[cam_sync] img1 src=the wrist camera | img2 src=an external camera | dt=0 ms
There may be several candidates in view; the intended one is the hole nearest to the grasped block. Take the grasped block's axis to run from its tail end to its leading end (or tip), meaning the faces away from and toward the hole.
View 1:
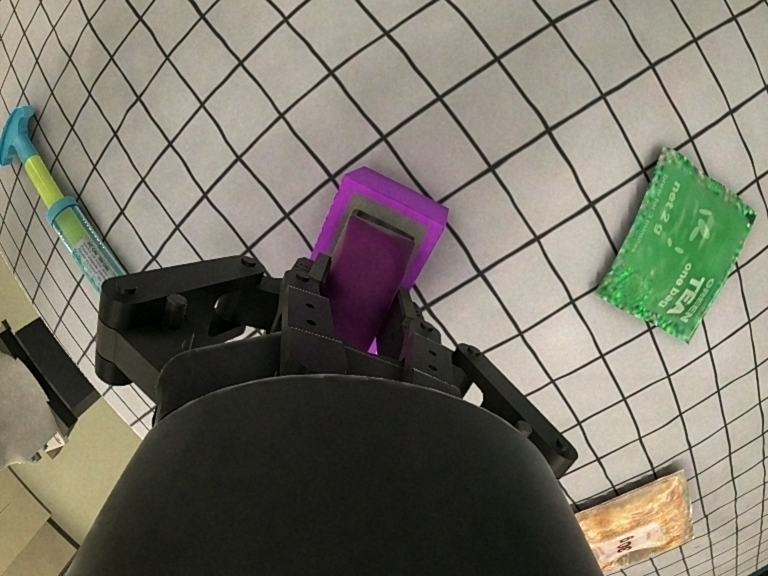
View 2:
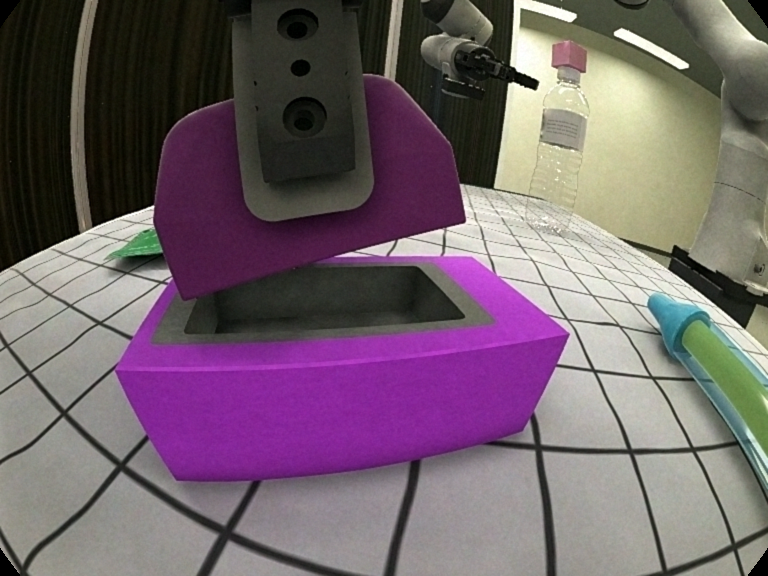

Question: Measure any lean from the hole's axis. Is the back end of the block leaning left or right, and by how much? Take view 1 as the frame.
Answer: Right, 16°

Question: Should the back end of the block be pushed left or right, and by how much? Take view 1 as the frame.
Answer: Left, 16°

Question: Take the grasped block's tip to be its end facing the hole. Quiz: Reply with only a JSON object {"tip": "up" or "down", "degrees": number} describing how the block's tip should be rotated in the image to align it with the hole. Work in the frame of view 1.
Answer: {"tip": "up", "degrees": 9}

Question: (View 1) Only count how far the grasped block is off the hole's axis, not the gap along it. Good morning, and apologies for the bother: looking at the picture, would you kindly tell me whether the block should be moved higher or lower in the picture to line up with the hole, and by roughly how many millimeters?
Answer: Lower, by 1 mm

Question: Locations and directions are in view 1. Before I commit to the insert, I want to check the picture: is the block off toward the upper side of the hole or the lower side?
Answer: It's off toward the upper side in the picture.
